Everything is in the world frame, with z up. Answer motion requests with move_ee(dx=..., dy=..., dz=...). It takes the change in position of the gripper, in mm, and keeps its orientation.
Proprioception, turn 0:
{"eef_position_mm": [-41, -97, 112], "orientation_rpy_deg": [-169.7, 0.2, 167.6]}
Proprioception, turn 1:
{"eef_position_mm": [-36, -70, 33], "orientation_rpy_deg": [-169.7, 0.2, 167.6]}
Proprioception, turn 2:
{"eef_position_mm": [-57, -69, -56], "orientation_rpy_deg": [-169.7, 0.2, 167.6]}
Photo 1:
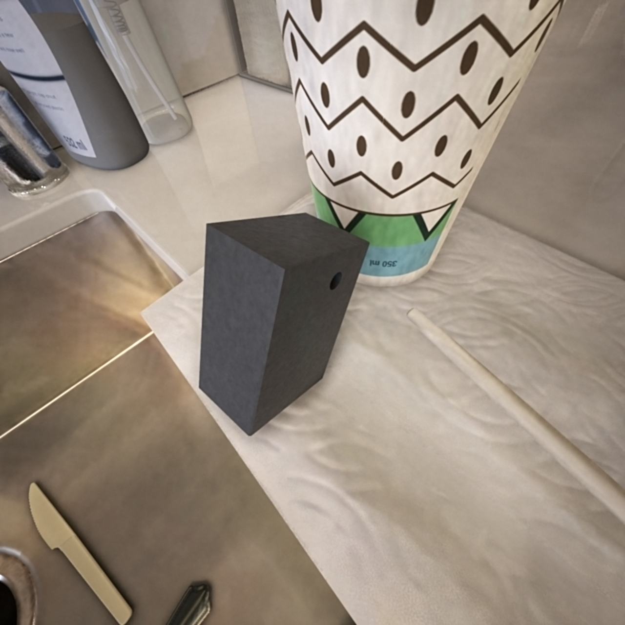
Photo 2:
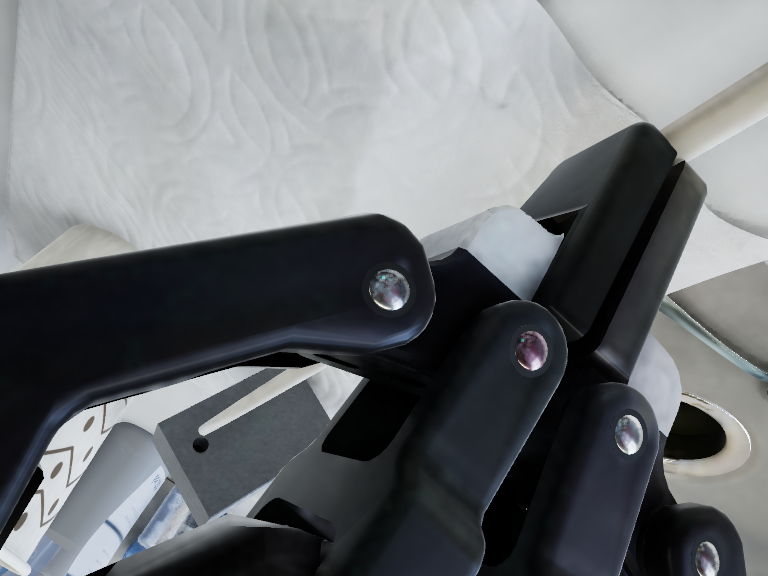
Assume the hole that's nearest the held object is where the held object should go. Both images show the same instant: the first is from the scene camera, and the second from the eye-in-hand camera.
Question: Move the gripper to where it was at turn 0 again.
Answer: move_ee(dx=16, dy=-28, dz=168)
